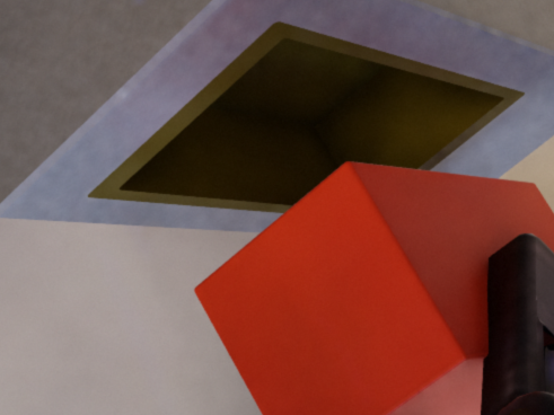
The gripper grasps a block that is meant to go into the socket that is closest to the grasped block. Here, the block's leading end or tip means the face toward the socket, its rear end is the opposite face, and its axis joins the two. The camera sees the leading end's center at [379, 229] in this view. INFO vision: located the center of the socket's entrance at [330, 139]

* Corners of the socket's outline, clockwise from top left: [117, 189], [284, 37], [505, 98], [363, 211]
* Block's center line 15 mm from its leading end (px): [430, 315]
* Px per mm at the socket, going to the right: 7.1
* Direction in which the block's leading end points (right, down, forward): [-0.49, -0.84, 0.25]
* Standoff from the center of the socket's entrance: 11.9 mm
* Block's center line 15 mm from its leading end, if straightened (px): [429, 315]
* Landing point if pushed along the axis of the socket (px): [341, 164]
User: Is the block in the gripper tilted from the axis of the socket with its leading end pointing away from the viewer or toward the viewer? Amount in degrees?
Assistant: 1° toward
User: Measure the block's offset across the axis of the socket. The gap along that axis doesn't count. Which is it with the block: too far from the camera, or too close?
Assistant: Too far from the camera, 10.3 mm.
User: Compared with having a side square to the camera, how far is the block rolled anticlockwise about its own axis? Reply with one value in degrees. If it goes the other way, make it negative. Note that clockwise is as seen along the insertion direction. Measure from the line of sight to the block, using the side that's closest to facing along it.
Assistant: 24
